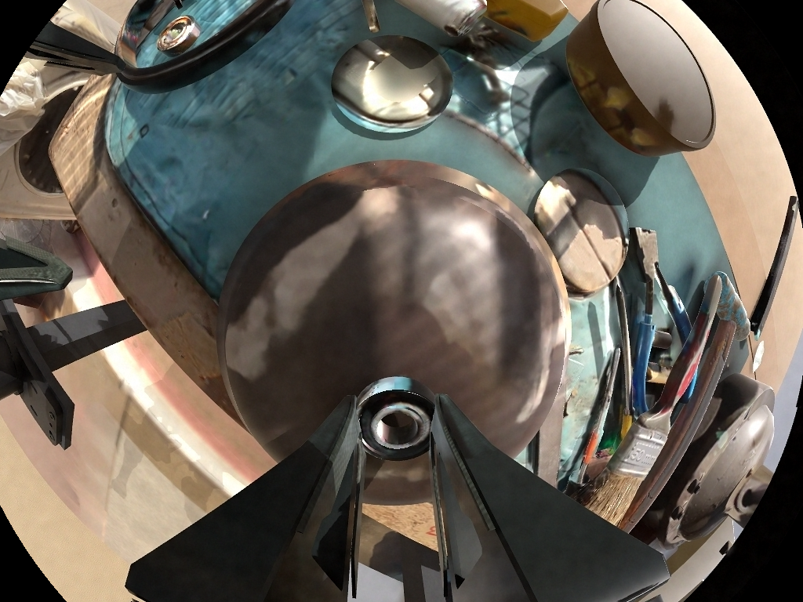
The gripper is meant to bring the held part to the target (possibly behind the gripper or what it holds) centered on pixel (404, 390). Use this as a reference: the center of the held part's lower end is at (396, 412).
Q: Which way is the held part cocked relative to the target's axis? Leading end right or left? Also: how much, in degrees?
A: 1.5° right
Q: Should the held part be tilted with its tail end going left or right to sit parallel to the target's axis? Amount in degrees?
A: 1.5° right
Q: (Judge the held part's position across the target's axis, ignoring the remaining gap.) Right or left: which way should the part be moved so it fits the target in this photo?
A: right
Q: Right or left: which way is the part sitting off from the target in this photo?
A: left
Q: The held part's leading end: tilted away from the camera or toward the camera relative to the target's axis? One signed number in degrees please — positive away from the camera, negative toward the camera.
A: -3.5
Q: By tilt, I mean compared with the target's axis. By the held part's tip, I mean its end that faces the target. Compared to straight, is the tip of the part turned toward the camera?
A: Yes
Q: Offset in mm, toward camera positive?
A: 1 mm
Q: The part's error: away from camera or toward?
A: Toward the camera.
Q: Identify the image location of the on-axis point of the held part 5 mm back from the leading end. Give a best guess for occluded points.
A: (397, 421)
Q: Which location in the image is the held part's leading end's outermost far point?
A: (400, 444)
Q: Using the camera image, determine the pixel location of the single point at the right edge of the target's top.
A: (500, 377)
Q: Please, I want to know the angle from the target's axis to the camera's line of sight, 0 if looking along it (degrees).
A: 26.7
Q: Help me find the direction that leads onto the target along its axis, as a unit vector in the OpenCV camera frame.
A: [-0.05, -0.17, 0.98]
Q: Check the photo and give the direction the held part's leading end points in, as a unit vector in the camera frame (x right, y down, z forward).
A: [-0.03, -0.23, 0.97]
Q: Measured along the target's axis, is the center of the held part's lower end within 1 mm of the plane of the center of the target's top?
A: No
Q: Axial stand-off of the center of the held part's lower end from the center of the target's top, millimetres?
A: 18 mm
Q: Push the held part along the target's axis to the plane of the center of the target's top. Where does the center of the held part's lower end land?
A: (394, 388)
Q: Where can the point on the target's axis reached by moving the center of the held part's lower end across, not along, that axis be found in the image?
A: (407, 414)
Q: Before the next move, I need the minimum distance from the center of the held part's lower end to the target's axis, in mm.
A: 4
